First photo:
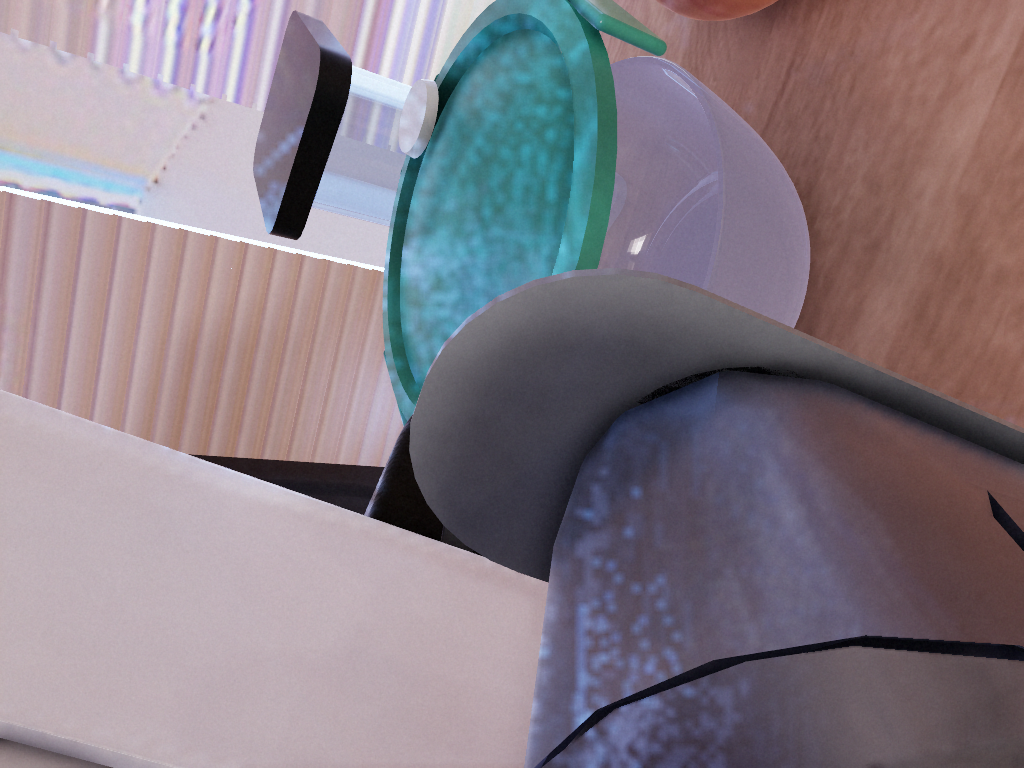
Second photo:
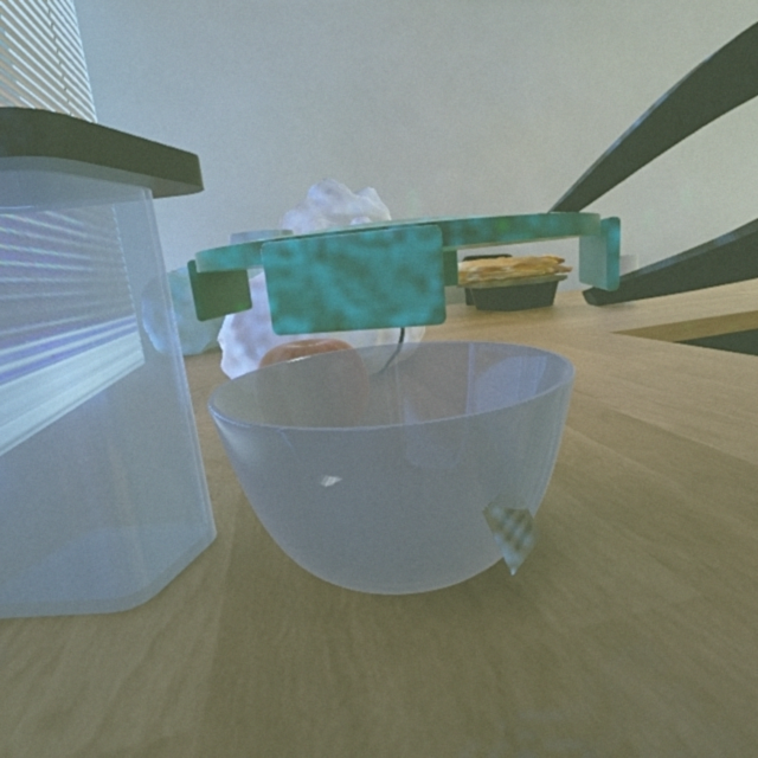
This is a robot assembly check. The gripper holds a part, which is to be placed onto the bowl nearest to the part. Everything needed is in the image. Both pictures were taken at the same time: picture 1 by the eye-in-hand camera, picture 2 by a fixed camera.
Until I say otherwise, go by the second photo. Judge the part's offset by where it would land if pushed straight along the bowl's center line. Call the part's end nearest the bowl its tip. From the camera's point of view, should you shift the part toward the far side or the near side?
The near side
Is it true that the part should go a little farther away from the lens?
No
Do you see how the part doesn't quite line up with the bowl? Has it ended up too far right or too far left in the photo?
It's ended up too far right.
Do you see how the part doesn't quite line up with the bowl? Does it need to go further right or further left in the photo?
It needs to go further left.
